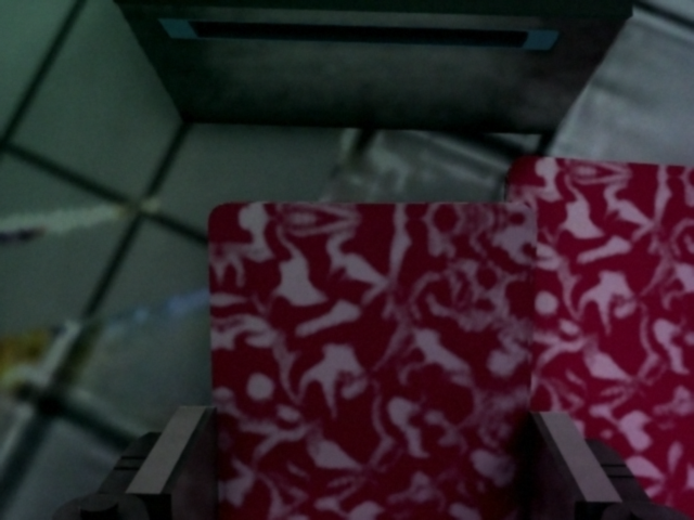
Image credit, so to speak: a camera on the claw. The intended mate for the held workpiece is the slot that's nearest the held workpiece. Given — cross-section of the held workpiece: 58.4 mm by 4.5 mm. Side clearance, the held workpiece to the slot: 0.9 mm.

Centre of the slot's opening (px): [358, 34]
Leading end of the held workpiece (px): [372, 201]
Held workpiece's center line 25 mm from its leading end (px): [371, 337]
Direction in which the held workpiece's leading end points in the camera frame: [0.00, -0.99, -0.15]
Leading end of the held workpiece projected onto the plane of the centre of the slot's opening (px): [378, 49]
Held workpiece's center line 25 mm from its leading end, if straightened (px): [367, 341]
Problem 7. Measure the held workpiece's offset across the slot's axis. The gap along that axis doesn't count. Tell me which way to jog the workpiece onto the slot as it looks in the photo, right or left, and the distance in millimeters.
Left, 3.8 millimeters
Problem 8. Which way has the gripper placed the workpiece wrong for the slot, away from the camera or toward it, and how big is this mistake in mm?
Away from the camera, 5.6 mm.
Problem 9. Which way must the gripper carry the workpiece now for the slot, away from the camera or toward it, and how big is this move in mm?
Toward the camera, 5.6 mm.
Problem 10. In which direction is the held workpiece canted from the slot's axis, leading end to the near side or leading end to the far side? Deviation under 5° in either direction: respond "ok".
Near side
